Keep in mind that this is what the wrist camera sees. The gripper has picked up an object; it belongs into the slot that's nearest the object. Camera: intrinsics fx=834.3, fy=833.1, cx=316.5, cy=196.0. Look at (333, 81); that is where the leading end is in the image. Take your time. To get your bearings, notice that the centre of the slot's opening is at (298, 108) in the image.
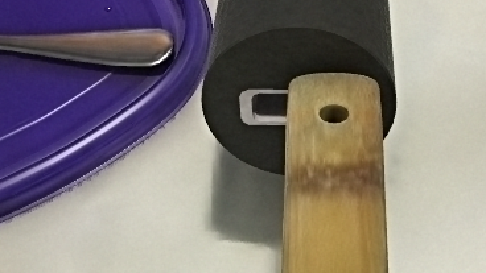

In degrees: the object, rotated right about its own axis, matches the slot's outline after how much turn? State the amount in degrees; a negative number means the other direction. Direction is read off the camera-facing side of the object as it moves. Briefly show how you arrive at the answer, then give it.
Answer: Across its leading end, its midline runs from (302, 81) to (364, 81)
Matched to the slot, that would run from (302, 81) to (364, 81)
So it's rolled about 0°
So: 0

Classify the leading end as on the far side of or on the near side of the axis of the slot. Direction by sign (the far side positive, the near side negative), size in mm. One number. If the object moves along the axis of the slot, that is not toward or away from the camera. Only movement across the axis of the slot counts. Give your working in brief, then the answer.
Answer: Leading end at (333, 81), slot at (298, 108)
Gap along the axis ≈ 3.3 mm
Pushed straight in, it lands at (333, 74)
Its miss has a component of 34.8 px to the near side
Scale that way ≈ 2.77 px/mm
Offset = 34.8 / 2.77 = 12.6 mm
So: -12.6

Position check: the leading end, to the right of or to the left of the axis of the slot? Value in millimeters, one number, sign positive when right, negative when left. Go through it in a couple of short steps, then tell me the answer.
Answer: Leading end at (333, 81), slot at (298, 108)
Gap along the axis ≈ 3.3 mm
Pushed straight in, it lands at (333, 74)
Its miss has a component of 33.4 px right
Scale that way ≈ 3.51 px/mm
Offset = 33.4 / 3.51 = 9.5 mm
So: 9.5

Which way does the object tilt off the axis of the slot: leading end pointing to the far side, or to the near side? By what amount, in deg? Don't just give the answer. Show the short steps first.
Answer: If it were straight, the object would be seen about 38° from end-on
It's seen about 37° from end-on
Its tail end leans 38 - 37 = 1° to the near side, so its leading end points to the far side
So: 1 degree to the far side

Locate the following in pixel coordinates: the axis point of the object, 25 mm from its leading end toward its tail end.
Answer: (333, 140)

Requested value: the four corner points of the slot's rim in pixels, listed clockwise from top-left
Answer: (250, 92), (346, 93), (345, 122), (252, 121)

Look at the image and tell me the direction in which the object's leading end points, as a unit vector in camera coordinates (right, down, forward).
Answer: [0.01, -0.70, 0.71]

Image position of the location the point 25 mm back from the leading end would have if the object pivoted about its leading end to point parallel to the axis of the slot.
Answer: (332, 141)
